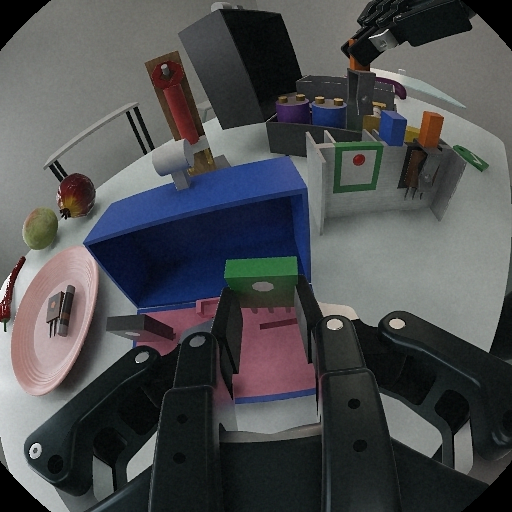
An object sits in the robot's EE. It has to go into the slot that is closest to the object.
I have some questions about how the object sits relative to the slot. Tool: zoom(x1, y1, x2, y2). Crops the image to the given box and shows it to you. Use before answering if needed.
zoom(220, 250, 340, 370)
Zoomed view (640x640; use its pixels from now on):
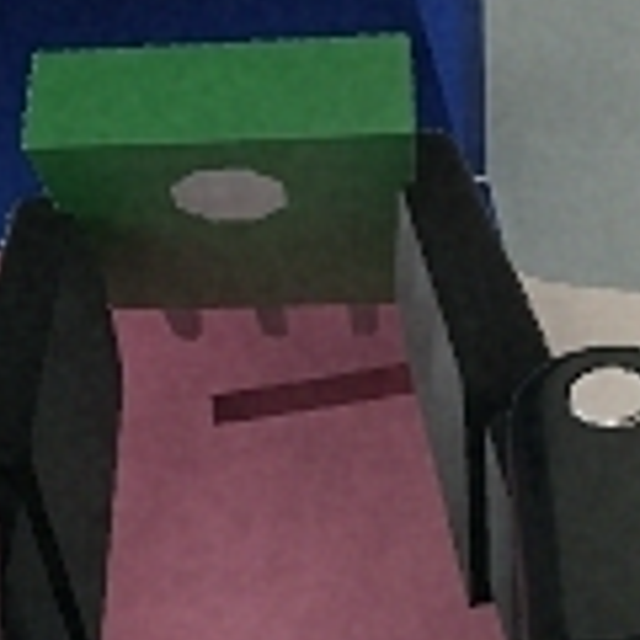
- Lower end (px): [278, 335]
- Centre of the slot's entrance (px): [315, 394]
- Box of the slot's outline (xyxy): [212, 363, 418, 424]
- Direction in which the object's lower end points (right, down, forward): [0.15, 0.56, 0.81]
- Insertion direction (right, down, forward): [0.17, 0.58, 0.79]
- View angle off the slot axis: 19°
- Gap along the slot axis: 6.8 mm
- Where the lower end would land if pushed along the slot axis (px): [285, 355]
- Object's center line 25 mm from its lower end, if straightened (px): [250, 241]
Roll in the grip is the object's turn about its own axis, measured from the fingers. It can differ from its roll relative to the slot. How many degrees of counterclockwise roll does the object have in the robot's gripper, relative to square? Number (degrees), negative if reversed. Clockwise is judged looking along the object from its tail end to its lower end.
-7
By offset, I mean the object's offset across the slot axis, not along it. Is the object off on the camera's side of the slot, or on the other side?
the other side
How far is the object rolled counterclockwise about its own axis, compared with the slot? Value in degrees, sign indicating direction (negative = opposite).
-8
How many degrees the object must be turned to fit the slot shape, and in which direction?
8° counterclockwise
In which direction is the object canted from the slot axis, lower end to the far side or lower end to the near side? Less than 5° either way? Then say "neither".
neither
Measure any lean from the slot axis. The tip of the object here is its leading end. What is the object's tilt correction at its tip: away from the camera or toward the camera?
The tip needs 2° toward the camera.
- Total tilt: 2°
